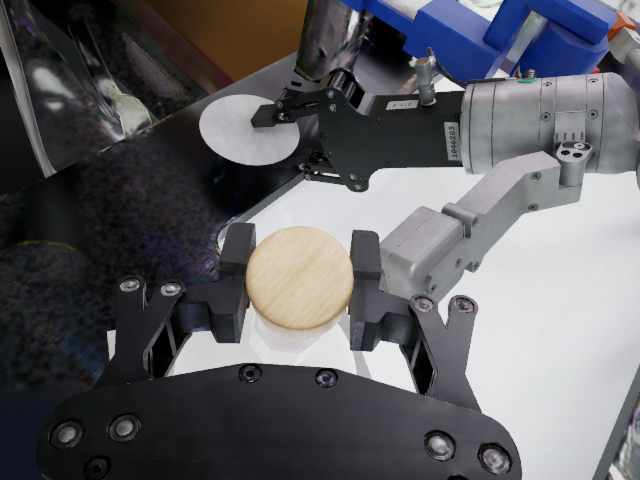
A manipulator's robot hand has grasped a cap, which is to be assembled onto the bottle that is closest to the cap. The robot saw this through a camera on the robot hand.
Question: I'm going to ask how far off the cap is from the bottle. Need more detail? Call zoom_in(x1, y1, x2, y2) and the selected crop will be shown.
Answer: zoom_in(220, 210, 400, 390)
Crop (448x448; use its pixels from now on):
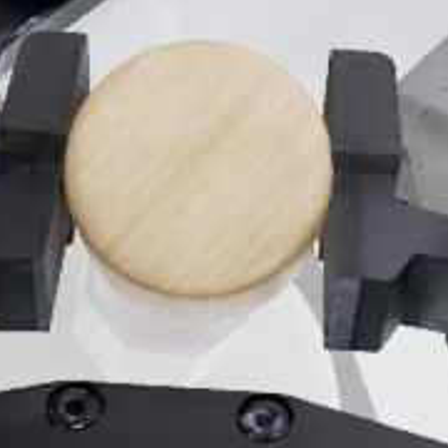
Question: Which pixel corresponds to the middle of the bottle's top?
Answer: (171, 274)
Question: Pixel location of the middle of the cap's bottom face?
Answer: (200, 200)
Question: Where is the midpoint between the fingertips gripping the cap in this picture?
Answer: (205, 112)
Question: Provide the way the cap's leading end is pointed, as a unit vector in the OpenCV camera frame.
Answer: [-0.03, 0.36, 0.93]
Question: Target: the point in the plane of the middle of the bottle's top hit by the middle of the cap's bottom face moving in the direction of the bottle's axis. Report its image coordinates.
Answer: (171, 275)
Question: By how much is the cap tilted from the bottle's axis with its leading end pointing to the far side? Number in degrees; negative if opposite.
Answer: +16.7
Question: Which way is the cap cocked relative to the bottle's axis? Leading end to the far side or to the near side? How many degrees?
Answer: Far side, 16.7°
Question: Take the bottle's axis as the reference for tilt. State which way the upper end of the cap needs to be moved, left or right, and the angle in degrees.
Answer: Right, 5.9 degrees
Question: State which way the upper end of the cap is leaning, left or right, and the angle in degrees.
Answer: Left, 5.9 degrees
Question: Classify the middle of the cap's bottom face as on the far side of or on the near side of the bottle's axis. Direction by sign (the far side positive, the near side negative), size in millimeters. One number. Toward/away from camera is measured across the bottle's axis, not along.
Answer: -0.2
